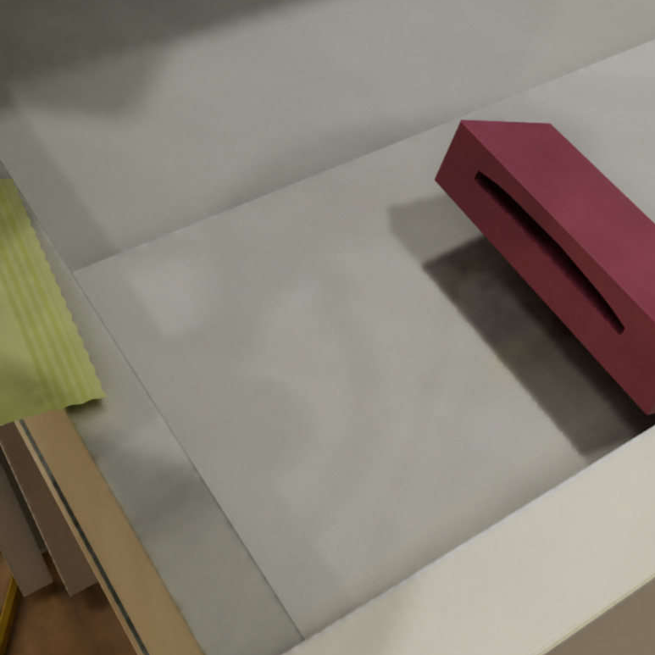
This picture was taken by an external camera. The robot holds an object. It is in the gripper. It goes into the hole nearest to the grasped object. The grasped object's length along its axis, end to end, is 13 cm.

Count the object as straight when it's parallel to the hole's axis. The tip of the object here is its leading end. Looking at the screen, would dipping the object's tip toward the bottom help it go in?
Yes
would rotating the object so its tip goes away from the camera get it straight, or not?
yes
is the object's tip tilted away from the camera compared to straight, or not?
no
